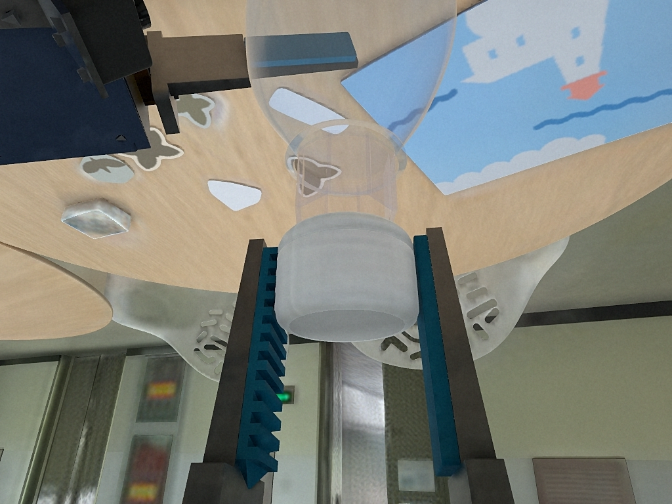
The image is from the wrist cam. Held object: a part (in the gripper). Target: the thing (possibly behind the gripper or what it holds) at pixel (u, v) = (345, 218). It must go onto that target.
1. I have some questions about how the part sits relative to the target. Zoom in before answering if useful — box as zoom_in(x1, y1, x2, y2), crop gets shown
zoom_in(250, 150, 460, 360)
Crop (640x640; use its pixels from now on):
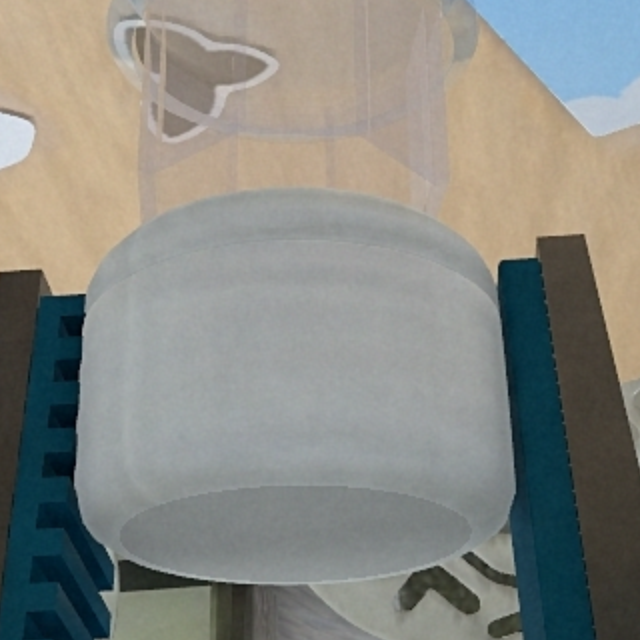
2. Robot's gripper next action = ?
Shift the part 2 mm away from the camera. Then slide it straight on.
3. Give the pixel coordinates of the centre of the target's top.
(290, 207)
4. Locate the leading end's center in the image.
(290, 278)
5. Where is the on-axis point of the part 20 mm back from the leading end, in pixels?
(294, 516)
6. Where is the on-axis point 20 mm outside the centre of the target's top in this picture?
(289, 428)
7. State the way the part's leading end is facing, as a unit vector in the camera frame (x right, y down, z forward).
[-0.01, -0.90, 0.43]
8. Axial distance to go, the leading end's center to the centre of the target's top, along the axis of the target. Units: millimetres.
8 mm
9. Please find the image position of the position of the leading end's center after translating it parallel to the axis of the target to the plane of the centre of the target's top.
(290, 195)
